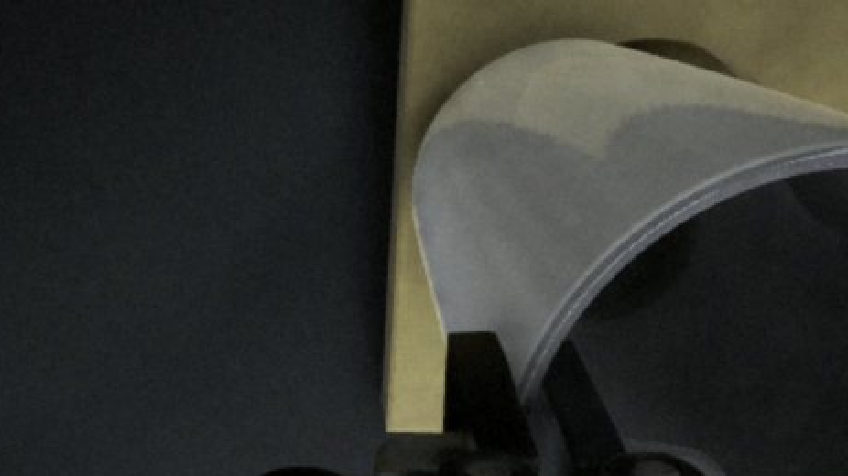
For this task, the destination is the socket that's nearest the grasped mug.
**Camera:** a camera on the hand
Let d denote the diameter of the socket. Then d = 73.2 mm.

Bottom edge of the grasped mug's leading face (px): (543, 321)
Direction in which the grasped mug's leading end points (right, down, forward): [-0.06, -0.39, 0.92]
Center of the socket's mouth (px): (639, 195)
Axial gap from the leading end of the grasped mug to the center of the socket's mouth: 4.8 mm
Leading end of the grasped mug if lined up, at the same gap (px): (644, 200)

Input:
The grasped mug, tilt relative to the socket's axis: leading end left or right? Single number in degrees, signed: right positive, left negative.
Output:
-4

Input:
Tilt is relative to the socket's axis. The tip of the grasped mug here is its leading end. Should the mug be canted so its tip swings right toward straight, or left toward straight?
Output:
Right
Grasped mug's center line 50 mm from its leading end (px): (623, 258)

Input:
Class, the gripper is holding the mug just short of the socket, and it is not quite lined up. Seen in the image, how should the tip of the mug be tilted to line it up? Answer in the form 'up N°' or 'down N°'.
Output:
down 3°

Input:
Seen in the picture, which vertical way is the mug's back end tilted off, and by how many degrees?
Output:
Down, 3°

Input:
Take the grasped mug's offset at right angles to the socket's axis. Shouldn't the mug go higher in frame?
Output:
No

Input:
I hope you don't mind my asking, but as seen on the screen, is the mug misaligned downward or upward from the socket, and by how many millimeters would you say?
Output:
Upward, 3.3 mm
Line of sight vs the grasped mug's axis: 23°
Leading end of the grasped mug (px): (556, 186)
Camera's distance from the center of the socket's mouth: 29.5 cm
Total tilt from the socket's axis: 5°
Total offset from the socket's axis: 21.2 mm
